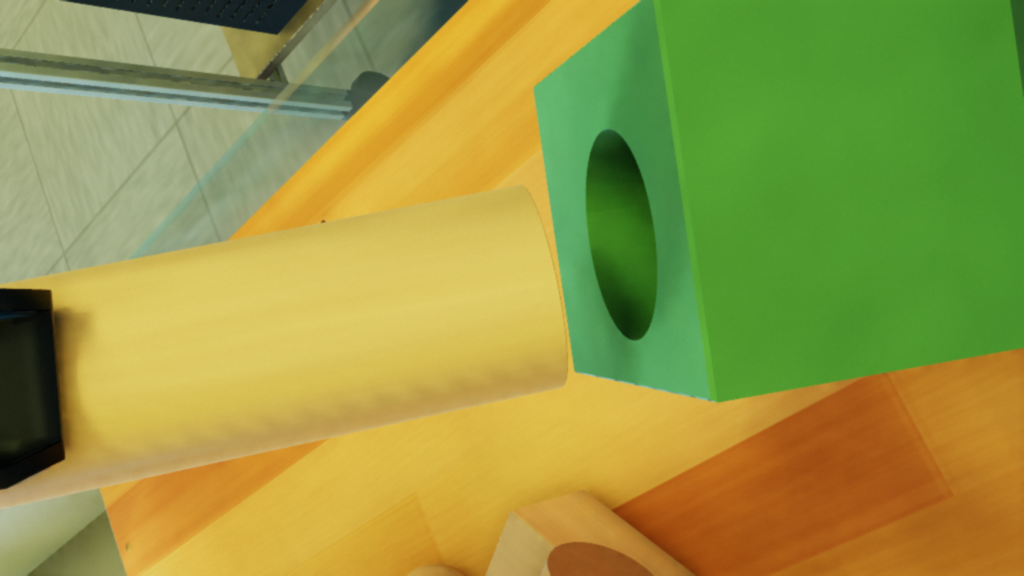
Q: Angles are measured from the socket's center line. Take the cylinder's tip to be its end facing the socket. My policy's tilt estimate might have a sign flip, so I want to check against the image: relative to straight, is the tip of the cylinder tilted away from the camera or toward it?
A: The tip is tilted toward the camera.
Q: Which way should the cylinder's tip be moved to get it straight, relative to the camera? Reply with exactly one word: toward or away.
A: away
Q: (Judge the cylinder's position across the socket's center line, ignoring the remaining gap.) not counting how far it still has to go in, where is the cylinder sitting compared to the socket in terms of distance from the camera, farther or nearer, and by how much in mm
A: farther, 2.3 mm
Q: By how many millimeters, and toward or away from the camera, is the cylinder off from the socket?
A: 2.3 mm away from the camera.
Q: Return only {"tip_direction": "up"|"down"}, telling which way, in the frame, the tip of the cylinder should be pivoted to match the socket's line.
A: {"tip_direction": "down"}
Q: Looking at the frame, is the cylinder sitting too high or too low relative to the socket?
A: Too low
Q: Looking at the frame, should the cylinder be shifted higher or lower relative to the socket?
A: Higher
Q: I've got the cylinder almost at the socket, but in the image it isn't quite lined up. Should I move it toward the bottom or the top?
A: top
